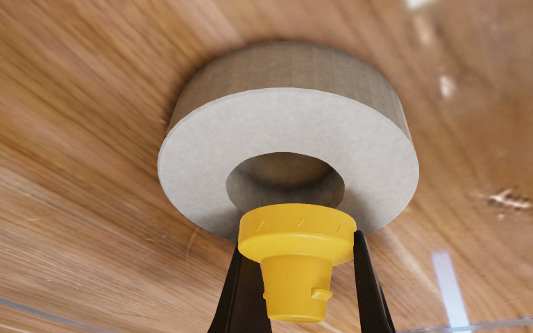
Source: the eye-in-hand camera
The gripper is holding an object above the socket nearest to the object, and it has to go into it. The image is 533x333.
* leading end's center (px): (297, 225)
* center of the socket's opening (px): (284, 192)
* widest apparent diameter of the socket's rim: 119 px
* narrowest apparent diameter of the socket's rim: 71 px
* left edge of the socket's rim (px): (226, 190)
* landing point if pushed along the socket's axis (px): (297, 199)

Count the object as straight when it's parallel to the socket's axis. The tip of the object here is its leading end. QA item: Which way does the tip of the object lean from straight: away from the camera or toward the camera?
The tip leans 11° toward the camera.

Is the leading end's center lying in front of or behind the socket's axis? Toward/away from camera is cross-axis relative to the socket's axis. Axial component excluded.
behind

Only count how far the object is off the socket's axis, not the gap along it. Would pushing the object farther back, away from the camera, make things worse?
Yes
